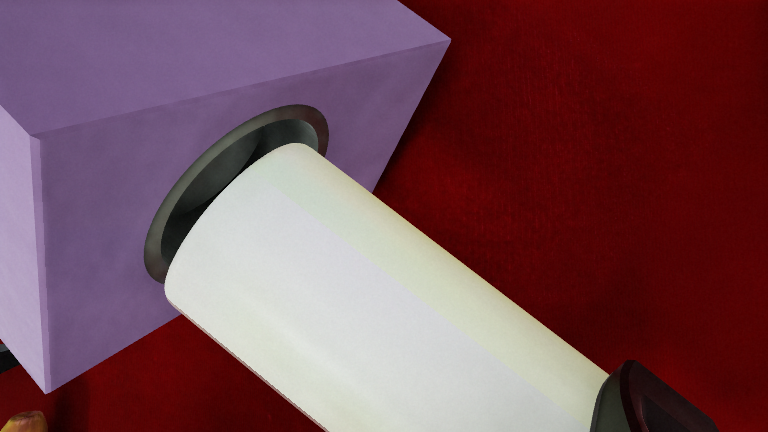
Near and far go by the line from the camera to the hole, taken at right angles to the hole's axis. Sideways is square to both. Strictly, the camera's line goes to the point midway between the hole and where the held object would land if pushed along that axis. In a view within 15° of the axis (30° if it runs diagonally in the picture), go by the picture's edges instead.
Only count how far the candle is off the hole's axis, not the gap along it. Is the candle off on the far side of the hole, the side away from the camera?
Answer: No
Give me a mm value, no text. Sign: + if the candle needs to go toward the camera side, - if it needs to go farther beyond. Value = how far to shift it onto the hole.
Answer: -8.2
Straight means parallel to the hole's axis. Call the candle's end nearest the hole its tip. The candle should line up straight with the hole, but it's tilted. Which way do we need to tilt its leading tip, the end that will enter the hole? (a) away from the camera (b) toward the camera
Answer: a
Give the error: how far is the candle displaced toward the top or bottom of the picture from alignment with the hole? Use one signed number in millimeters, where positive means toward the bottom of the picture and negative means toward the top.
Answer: +5.1 mm
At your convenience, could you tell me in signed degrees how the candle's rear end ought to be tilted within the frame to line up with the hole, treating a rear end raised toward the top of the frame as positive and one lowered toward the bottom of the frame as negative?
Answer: -4.7°
